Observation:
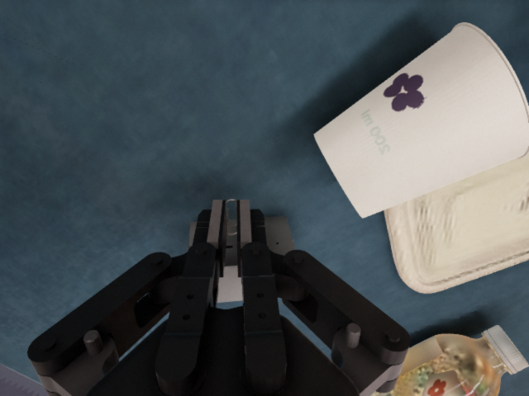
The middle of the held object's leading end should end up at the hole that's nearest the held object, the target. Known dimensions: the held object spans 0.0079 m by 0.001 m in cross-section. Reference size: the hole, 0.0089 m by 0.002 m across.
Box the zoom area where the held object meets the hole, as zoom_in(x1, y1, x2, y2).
zoom_in(190, 180, 290, 280)
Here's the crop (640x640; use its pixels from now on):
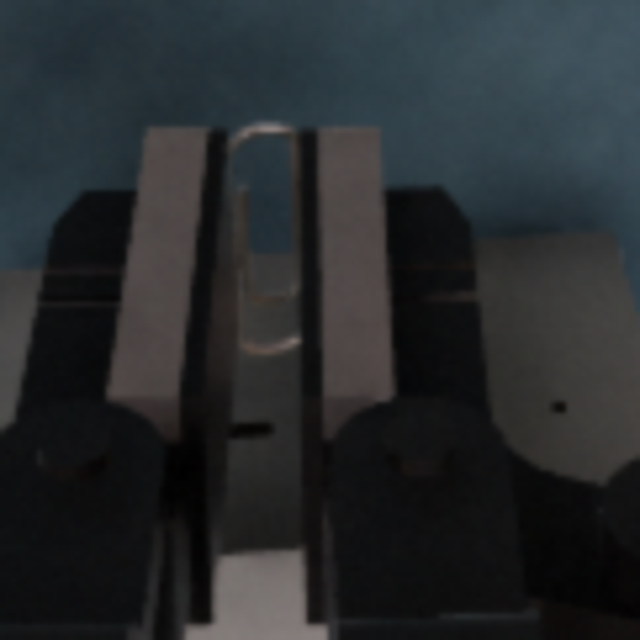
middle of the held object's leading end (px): (276, 350)
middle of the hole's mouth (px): (225, 431)
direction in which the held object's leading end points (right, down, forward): [-0.03, 0.71, 0.71]
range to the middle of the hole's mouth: 22.7 cm
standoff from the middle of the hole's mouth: 9.7 mm
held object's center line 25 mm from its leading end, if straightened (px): (265, 118)
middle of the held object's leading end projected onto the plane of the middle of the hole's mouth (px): (280, 432)

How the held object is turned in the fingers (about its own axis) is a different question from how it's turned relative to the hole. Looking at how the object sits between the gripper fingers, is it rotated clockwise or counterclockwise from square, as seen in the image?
Counterclockwise

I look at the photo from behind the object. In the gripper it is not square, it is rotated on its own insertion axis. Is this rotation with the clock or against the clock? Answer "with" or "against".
against

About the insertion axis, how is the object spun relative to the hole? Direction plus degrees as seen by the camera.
CCW 11°

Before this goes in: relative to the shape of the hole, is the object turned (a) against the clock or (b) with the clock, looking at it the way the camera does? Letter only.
a

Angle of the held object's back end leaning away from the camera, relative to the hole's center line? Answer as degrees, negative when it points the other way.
-11

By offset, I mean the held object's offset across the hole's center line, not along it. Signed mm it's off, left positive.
-5.0 mm

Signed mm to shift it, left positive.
5.0 mm
